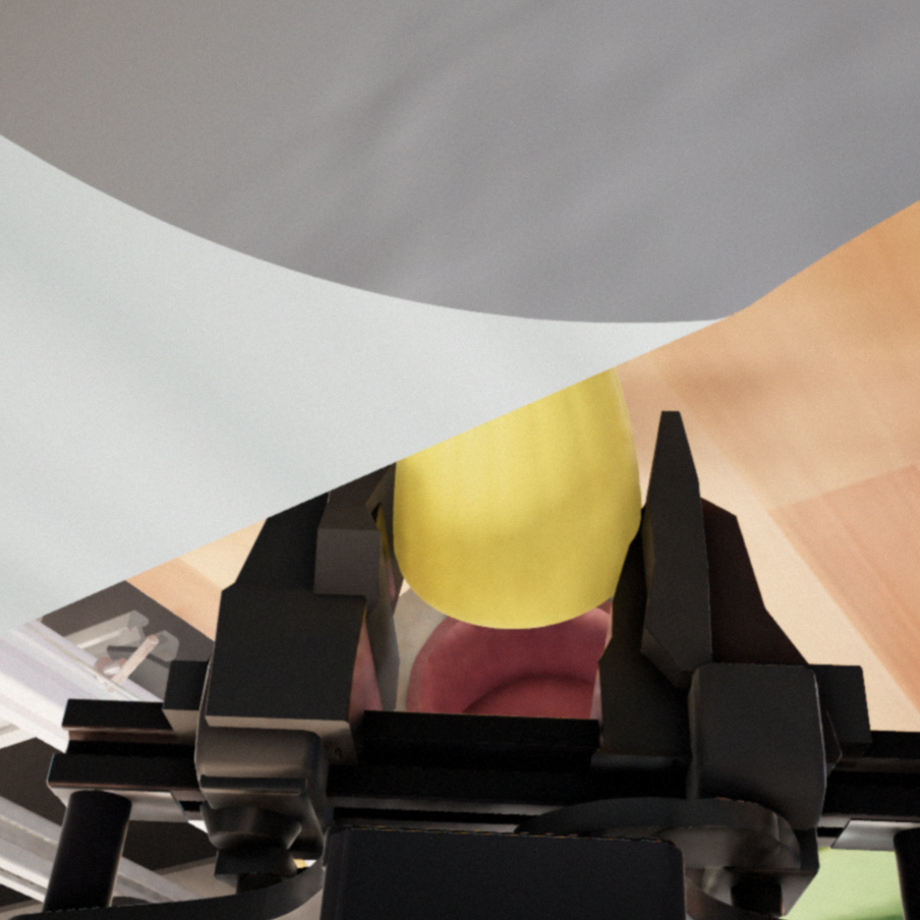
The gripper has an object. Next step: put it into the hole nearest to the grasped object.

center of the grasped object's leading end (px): [519, 549]
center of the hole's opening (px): [535, 690]
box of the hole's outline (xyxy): [418, 594, 652, 799]
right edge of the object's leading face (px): [637, 539]
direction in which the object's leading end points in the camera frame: [0.06, 0.76, 0.65]
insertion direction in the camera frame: [0.07, 0.63, 0.77]
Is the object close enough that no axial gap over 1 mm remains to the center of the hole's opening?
no
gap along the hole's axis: 28.6 mm
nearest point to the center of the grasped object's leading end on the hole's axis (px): [524, 573]
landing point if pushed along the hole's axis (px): [531, 667]
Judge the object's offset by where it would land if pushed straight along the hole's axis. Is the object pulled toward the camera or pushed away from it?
pushed
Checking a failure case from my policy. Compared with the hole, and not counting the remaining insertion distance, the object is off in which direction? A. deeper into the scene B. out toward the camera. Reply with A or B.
A
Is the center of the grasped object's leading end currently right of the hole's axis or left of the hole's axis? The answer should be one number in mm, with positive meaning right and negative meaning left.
-0.3
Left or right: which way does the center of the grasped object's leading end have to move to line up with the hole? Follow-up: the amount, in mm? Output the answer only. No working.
right, 0.3 mm
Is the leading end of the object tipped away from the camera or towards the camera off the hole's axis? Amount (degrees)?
towards, 10°
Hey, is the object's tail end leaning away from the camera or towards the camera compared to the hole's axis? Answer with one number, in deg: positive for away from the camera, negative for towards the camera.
10
